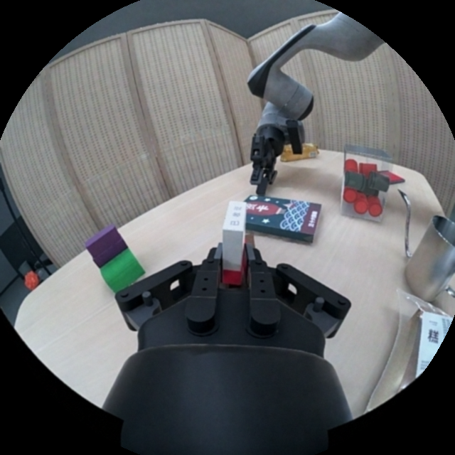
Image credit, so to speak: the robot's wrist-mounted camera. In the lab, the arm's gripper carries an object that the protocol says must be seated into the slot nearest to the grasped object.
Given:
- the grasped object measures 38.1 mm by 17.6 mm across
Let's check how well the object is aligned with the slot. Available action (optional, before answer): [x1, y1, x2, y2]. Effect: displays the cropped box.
[140, 170, 280, 310]
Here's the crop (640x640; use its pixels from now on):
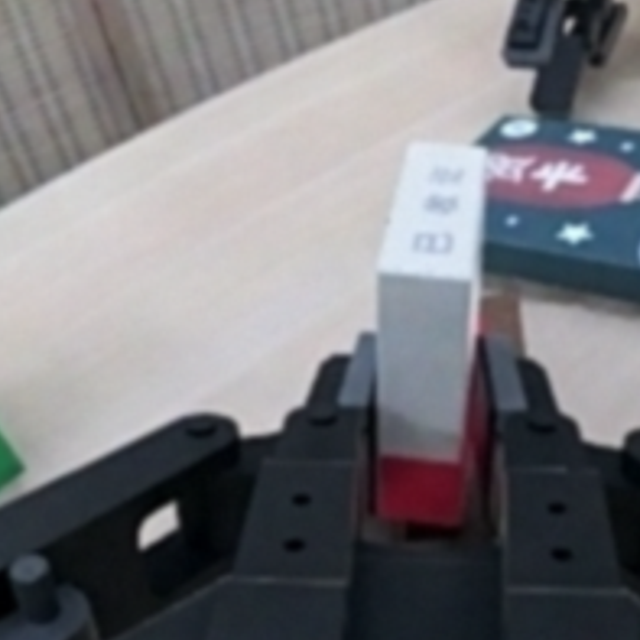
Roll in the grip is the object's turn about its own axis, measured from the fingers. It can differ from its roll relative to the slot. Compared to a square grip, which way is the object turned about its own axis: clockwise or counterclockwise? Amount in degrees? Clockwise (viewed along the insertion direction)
6° clockwise
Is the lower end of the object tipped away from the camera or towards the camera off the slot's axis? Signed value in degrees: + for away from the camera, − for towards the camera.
+10
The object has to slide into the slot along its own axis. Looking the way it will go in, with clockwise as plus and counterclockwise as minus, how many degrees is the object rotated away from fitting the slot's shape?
+7°
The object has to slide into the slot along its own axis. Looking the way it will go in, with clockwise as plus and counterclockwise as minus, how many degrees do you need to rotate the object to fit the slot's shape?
-7°
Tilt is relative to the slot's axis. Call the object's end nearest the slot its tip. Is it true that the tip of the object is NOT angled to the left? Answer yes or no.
no
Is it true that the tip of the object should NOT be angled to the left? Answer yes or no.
yes
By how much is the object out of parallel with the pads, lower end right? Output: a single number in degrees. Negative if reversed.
0
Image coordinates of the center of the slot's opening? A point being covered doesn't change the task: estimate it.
(438, 466)
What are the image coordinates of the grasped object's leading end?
(428, 445)
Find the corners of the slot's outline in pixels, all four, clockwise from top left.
(400, 407), (480, 397), (485, 535), (390, 543)
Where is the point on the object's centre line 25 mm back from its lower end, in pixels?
(431, 371)
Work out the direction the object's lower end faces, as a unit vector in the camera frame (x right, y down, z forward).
[0.01, 0.74, 0.67]
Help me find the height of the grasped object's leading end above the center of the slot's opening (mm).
6.9
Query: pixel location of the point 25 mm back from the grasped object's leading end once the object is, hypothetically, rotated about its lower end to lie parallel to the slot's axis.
(406, 360)
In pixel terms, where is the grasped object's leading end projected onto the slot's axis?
(433, 445)
